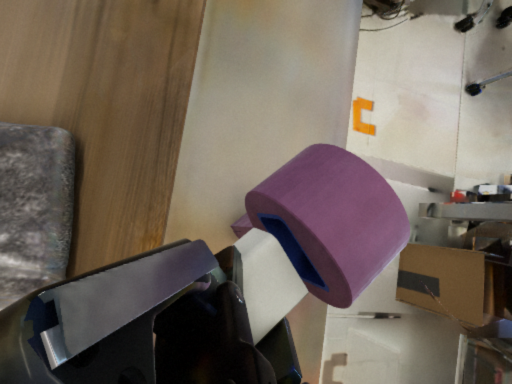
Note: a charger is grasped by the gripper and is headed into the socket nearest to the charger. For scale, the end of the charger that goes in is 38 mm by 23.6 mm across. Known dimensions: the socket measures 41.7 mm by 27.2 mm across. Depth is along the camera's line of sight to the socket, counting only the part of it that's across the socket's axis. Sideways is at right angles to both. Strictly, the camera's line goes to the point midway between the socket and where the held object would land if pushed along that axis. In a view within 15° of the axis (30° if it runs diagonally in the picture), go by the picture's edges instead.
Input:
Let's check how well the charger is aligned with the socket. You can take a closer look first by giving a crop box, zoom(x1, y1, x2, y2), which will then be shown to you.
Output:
zoom(220, 200, 370, 350)
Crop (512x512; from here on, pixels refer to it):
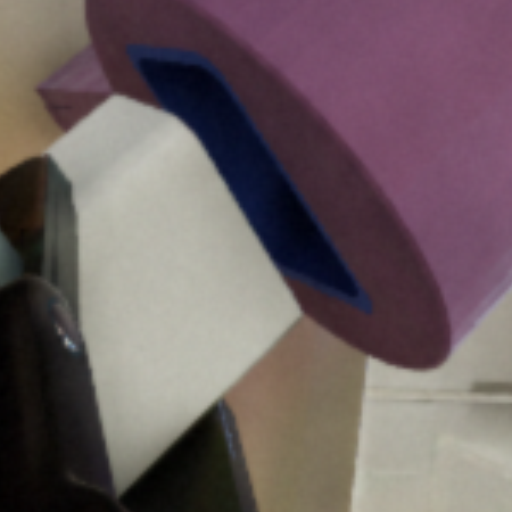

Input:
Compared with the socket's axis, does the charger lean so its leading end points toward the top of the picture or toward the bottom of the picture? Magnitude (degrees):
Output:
0°

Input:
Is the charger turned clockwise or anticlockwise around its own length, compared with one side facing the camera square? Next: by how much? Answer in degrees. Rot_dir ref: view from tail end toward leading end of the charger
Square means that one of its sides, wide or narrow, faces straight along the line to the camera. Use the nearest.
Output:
clockwise, 31°

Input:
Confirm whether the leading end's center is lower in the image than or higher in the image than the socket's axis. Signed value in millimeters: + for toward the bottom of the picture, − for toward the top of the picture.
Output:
0

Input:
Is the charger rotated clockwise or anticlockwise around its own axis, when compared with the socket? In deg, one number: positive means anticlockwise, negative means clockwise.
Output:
-6

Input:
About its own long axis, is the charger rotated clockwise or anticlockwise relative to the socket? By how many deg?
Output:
clockwise, 6°
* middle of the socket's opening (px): [243, 173]
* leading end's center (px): [210, 202]
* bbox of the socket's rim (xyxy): [130, 56, 370, 304]
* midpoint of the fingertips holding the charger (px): [83, 308]
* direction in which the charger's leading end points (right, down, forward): [0.75, -0.58, 0.31]
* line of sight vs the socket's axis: 73°

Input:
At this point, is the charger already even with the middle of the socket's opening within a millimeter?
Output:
no
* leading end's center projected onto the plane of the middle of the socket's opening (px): [242, 172]
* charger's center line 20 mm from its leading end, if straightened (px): [106, 296]
